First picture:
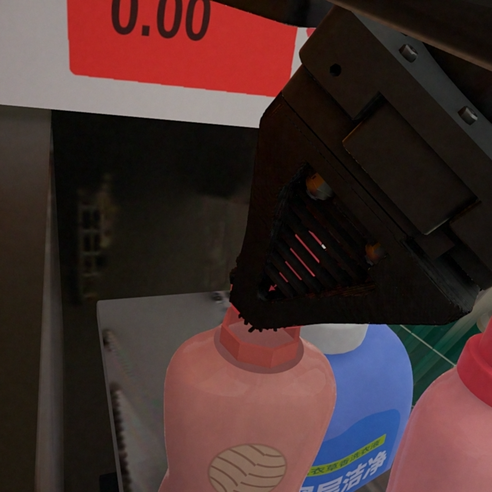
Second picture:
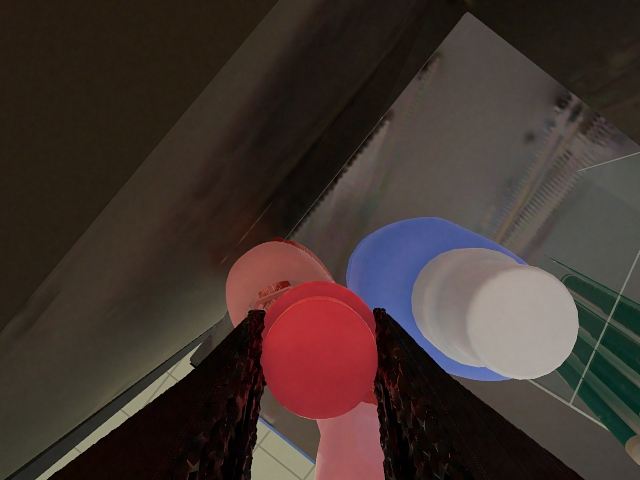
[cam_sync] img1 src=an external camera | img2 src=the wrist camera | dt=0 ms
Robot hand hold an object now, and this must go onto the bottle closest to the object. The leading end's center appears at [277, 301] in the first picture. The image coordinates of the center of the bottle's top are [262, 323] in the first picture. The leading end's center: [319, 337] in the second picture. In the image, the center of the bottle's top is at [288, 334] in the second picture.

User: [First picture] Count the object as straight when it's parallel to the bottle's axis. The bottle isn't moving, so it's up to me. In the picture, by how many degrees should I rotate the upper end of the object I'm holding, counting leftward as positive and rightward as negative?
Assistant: -5°
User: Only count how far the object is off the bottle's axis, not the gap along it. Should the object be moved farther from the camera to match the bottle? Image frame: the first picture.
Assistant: No
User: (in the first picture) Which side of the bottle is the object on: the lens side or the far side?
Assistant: the far side
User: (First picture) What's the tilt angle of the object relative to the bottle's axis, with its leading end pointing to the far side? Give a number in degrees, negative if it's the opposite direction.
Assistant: -2
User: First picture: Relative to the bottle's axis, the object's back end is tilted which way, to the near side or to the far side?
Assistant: Far side
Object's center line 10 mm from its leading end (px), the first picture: [279, 278]
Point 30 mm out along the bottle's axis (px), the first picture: [274, 253]
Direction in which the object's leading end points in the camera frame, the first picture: [-0.05, 0.91, 0.41]
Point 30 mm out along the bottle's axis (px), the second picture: [277, 367]
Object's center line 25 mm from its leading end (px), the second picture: [319, 357]
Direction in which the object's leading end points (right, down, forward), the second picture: [-0.01, 0.12, 0.99]
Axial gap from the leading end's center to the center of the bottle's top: 5 mm
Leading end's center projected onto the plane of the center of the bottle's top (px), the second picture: [319, 333]
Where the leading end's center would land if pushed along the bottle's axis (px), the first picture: [275, 311]
